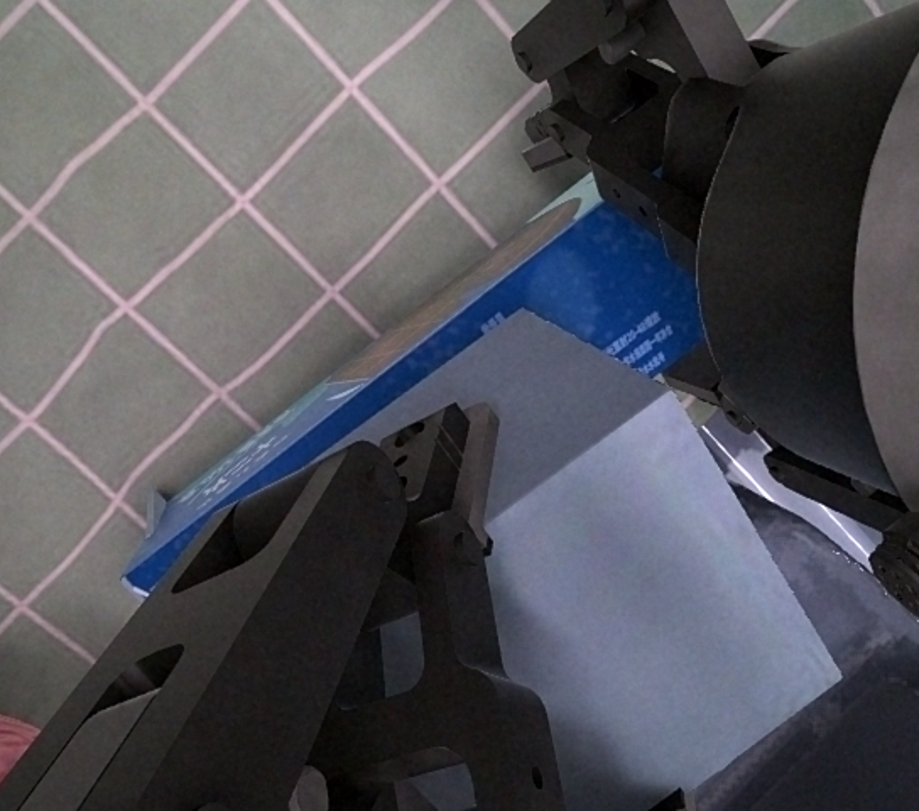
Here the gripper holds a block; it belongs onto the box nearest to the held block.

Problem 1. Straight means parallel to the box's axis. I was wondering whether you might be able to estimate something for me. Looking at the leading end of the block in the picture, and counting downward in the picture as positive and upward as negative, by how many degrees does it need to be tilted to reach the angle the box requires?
+6.1°
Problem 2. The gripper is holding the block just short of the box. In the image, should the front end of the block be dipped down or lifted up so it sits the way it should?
down
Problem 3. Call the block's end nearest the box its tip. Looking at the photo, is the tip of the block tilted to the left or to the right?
To the left.
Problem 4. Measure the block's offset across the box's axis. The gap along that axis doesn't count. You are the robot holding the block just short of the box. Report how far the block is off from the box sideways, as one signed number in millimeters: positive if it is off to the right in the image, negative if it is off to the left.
-4 mm
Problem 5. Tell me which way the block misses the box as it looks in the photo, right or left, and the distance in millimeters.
Left, 4 millimeters
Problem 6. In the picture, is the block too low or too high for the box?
It's too low in the picture.
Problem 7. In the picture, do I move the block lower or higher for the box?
Move it higher in the picture.
